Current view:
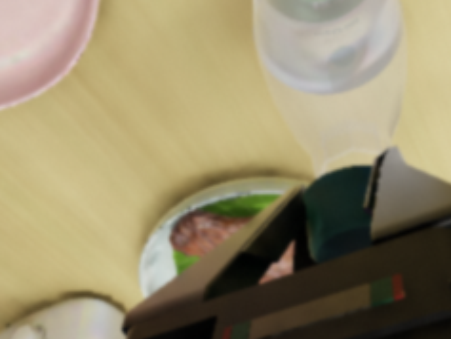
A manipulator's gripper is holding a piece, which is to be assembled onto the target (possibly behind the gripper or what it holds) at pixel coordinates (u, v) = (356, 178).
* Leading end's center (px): [354, 197]
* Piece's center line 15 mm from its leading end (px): [361, 240]
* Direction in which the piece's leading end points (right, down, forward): [-0.10, -0.81, 0.58]
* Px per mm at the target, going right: 3.2
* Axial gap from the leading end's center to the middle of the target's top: 8.4 mm
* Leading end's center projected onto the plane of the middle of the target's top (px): [351, 179]
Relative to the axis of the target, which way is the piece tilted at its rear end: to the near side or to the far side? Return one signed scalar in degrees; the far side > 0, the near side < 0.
11
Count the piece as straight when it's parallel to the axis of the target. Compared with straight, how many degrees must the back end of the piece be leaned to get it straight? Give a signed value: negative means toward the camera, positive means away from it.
-11°
